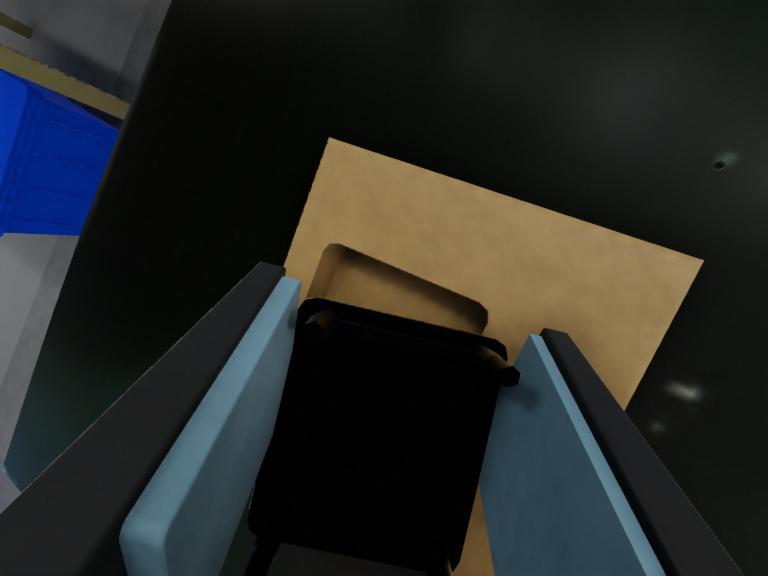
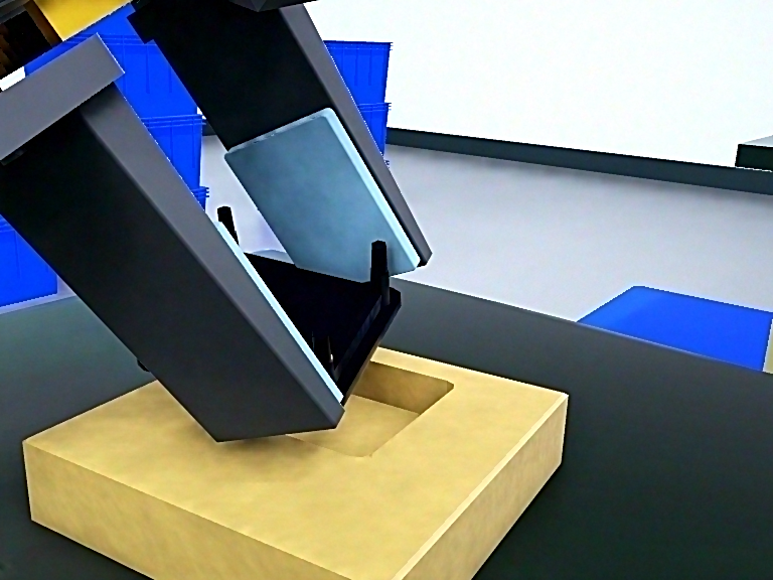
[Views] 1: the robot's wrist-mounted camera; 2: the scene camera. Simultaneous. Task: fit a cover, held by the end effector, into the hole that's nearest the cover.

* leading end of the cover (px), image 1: [378, 431]
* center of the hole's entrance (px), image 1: [367, 361]
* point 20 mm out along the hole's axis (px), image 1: [327, 383]
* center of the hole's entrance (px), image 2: [325, 391]
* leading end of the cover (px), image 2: [275, 331]
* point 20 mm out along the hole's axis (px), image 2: [326, 307]
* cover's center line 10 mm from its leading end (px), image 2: [270, 295]
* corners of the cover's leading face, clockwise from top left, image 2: [231, 256], [407, 299], [332, 428], [130, 368]
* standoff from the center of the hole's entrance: 17.0 mm
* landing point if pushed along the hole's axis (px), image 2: [276, 405]
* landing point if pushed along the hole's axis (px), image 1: [404, 403]
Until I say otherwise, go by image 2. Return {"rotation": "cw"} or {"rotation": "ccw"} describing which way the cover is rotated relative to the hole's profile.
{"rotation": "ccw"}
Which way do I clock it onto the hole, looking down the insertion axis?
Clockwise
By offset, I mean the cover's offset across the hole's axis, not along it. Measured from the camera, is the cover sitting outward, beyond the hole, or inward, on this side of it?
Inward
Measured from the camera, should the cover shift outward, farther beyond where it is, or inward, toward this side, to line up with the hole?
Outward
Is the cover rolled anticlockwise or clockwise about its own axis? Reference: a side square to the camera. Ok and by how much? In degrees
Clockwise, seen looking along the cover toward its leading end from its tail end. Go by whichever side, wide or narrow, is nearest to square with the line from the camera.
33 deg clockwise
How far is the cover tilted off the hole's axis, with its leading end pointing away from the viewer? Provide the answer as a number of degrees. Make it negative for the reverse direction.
21
